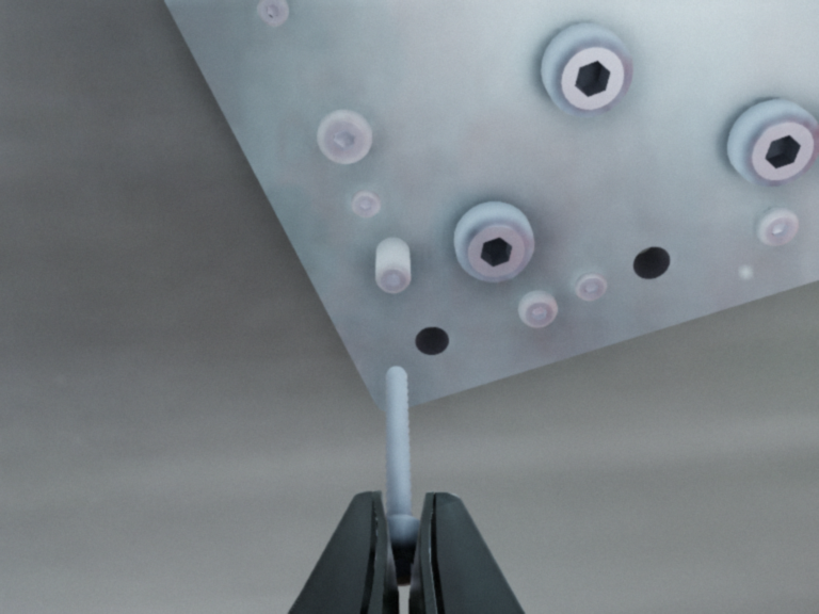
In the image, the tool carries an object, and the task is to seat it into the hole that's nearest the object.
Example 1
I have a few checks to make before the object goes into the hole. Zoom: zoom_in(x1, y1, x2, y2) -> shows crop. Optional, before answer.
zoom_in(210, 240, 500, 530)
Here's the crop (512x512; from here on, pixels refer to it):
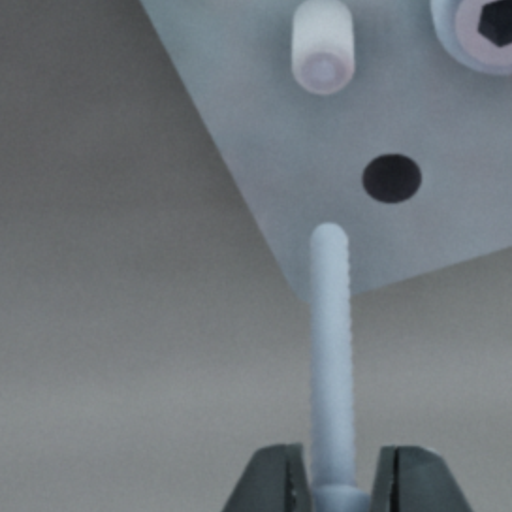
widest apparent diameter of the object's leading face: 39 px
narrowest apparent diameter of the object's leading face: 31 px
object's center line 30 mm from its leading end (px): (333, 477)
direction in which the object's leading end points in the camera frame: [-0.03, -0.51, 0.86]
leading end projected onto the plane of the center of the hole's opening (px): (327, 150)
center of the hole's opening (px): (391, 178)
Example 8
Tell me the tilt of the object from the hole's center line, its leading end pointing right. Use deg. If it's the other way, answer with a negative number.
0
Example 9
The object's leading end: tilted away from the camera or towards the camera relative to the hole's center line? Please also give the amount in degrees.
away, 1°
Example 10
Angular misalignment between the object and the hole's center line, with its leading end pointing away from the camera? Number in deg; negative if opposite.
1
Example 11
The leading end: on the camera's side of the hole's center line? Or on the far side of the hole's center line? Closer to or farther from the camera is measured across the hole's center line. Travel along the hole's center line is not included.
camera's side
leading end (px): (328, 236)
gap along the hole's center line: 14 mm
